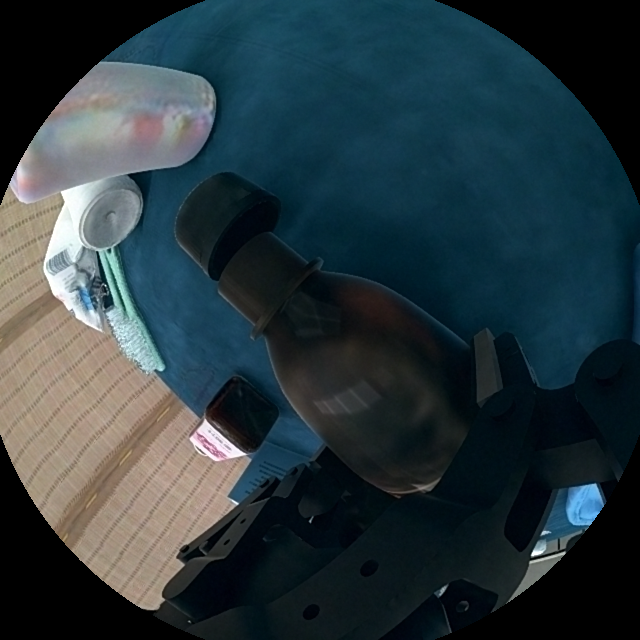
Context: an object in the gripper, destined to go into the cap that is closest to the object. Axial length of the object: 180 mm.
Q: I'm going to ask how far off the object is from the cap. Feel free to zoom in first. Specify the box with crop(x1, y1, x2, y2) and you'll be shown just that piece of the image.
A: crop(130, 120, 490, 480)
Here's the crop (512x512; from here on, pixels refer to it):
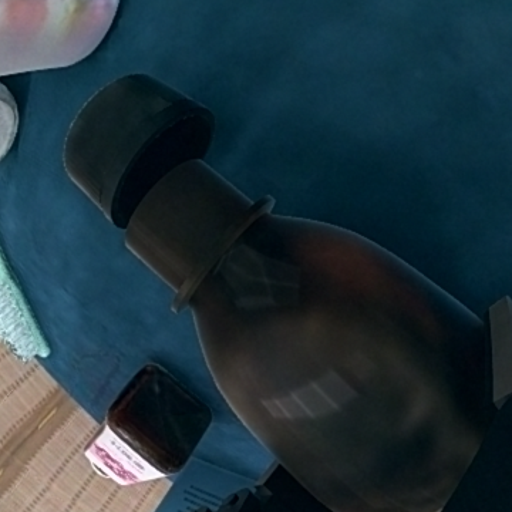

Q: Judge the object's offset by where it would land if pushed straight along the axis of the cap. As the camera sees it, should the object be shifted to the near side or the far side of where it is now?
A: the near side

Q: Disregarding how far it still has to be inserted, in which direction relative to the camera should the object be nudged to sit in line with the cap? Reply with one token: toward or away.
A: toward

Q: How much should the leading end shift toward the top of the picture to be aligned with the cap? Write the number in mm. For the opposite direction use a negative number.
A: 5.7

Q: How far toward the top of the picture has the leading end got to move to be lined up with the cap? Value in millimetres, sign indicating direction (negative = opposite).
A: 5.7

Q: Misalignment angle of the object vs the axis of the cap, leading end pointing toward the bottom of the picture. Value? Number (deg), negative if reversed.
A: -1

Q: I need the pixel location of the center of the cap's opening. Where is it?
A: [167, 171]

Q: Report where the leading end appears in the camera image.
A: [165, 204]

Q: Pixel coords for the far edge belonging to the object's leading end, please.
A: [179, 213]

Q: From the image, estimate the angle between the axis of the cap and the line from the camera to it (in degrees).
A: 66°

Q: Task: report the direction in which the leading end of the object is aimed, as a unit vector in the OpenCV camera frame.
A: [-0.75, -0.66, -0.05]

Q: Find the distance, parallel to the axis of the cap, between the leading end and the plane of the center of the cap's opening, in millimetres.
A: 3.2 mm

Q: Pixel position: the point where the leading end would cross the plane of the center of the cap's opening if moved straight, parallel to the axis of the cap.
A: [155, 196]

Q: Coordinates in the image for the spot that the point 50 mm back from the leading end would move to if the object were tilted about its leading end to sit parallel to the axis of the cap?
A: [339, 349]

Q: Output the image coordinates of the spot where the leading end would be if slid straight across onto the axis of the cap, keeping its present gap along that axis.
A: [177, 179]
